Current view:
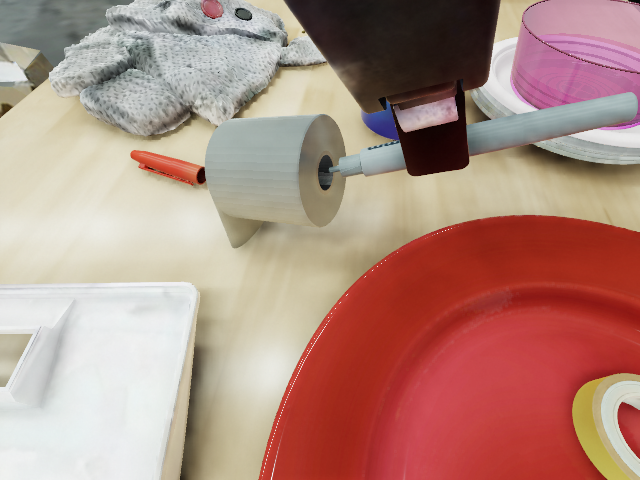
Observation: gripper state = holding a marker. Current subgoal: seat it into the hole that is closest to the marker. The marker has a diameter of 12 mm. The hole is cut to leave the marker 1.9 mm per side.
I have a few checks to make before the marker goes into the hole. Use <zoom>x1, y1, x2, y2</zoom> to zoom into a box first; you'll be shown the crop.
<zoom>280, 90, 410, 220</zoom>
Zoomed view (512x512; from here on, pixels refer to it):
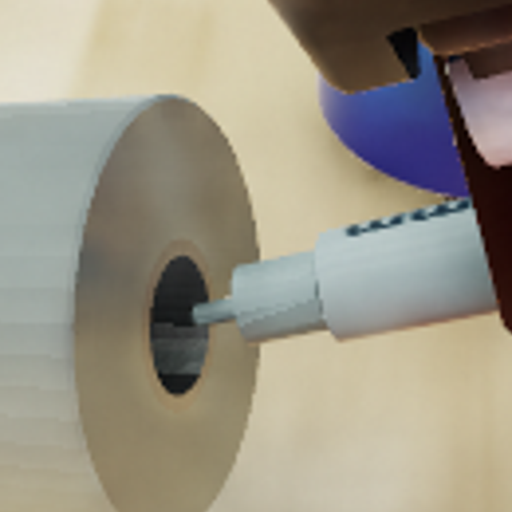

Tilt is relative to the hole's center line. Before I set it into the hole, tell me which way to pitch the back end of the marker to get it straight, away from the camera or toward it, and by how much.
Toward the camera by 4°

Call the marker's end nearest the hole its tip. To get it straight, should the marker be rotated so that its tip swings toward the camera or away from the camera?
Away from the camera

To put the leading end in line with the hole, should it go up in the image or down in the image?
down

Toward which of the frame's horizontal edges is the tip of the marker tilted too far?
Toward the bottom edge

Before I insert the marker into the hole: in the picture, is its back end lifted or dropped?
Lifted

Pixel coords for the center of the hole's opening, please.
[181, 326]

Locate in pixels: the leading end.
[191, 317]

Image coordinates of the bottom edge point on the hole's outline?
[178, 396]

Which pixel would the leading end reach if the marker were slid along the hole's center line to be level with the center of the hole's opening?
[181, 317]

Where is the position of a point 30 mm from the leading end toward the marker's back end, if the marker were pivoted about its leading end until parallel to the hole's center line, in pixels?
[454, 326]
